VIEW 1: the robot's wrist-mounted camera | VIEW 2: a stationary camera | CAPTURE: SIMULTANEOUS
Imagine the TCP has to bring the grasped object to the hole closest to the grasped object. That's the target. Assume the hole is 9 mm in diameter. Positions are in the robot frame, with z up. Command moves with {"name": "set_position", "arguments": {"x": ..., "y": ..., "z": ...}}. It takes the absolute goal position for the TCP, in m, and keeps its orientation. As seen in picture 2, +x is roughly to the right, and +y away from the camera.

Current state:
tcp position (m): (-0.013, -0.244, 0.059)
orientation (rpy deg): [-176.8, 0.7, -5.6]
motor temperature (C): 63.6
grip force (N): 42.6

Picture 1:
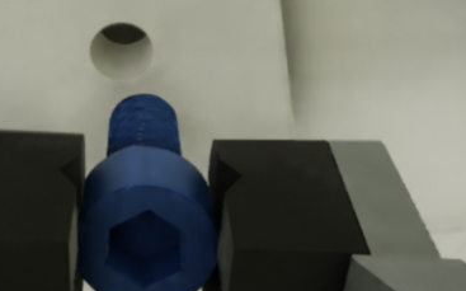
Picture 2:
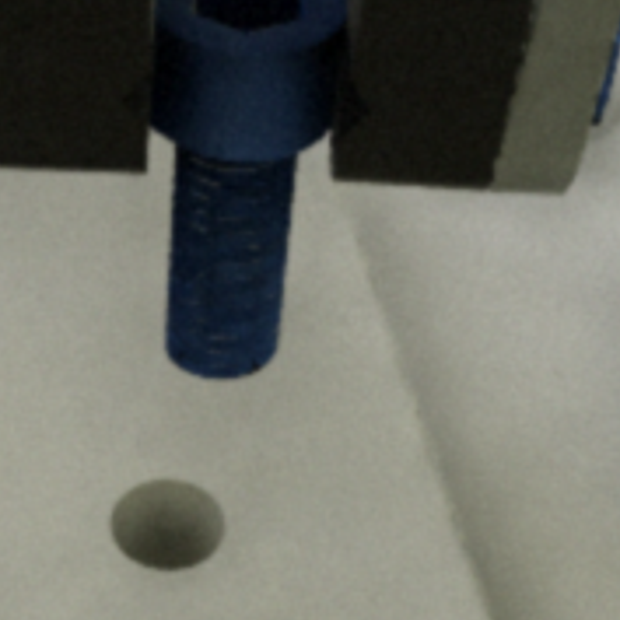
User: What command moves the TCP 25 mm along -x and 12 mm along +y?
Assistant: {"name": "set_position", "arguments": {"x": -0.038, "y": -0.232, "z": 0.059}}
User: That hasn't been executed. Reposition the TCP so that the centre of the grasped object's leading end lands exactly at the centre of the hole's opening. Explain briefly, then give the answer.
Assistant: Now at (-0.013, -0.244, 0.059)
Move by (-0.003, 0.000, -0.021)
x: -0.013 - 0.003 = -0.016
y: -0.244 + 0.000 = -0.244
z: 0.059 - 0.021 = 0.038
Final answer: {"name": "set_position", "arguments": {"x": -0.016, "y": -0.244, "z": 0.038}}
